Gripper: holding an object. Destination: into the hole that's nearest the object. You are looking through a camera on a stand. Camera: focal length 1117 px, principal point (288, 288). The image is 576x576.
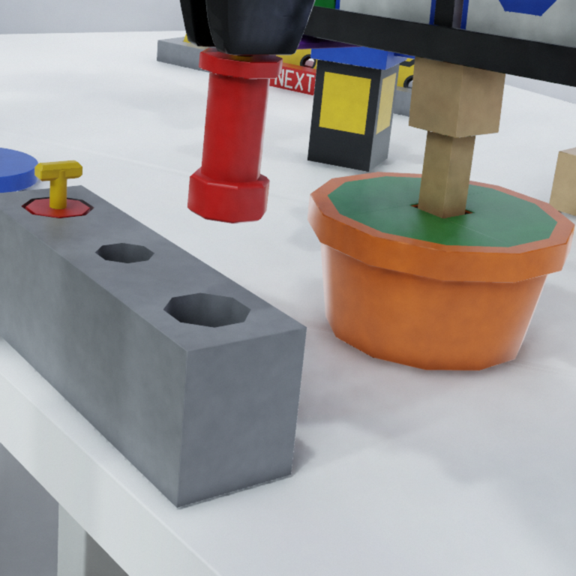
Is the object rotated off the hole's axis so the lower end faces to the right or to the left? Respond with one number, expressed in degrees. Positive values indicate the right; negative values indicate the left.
-1
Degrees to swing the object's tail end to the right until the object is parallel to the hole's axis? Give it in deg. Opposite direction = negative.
-1
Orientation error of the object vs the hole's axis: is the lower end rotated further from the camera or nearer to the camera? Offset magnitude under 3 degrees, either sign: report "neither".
neither
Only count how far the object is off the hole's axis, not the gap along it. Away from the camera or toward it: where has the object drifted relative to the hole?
Away from it
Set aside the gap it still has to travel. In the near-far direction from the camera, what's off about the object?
It's too far from the camera.
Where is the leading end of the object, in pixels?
(226, 212)
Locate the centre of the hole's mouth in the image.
(207, 309)
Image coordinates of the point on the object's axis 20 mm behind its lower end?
(234, 135)
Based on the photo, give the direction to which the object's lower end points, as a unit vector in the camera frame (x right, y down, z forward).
[-0.11, 0.93, 0.34]
